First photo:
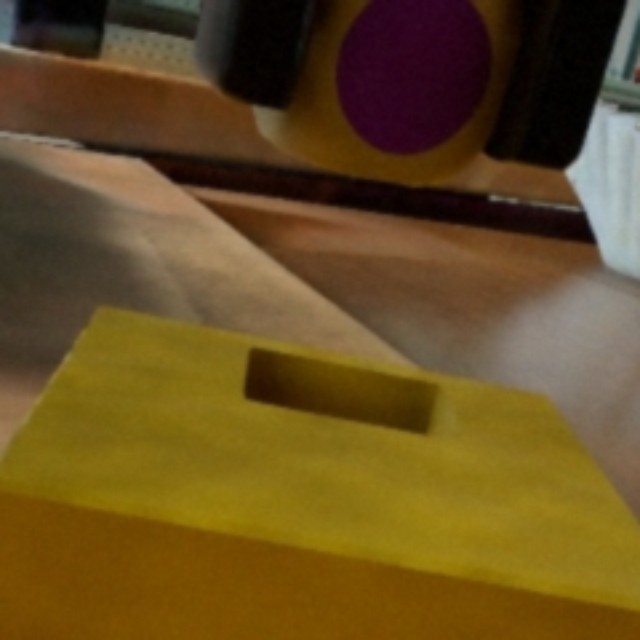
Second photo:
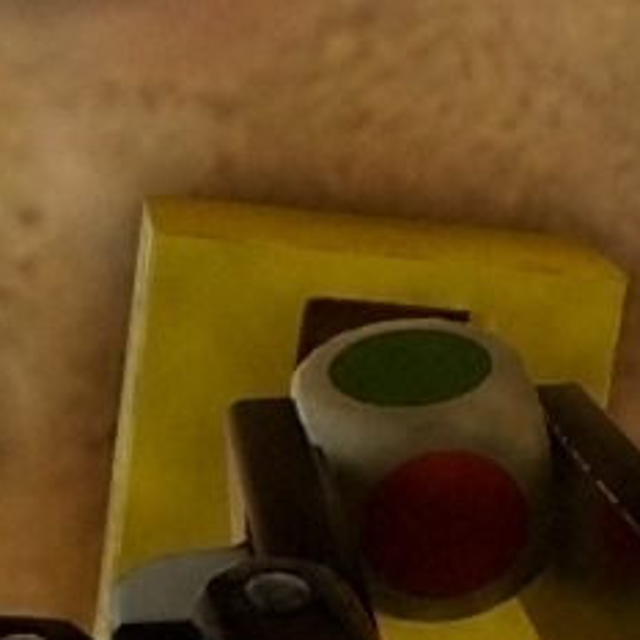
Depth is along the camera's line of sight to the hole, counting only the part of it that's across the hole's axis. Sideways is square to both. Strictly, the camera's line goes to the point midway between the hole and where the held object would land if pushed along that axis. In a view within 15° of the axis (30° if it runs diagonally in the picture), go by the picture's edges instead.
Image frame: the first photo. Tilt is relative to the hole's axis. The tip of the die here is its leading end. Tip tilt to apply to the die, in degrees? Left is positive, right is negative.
-2.2°

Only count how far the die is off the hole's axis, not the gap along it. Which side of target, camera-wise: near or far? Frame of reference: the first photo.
Far.

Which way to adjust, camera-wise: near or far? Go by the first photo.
Near.

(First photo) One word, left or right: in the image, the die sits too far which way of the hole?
left

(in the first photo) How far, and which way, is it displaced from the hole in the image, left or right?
4.8 mm left

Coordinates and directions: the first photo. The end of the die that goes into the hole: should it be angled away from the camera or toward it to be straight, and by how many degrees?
Toward the camera, 7.6°
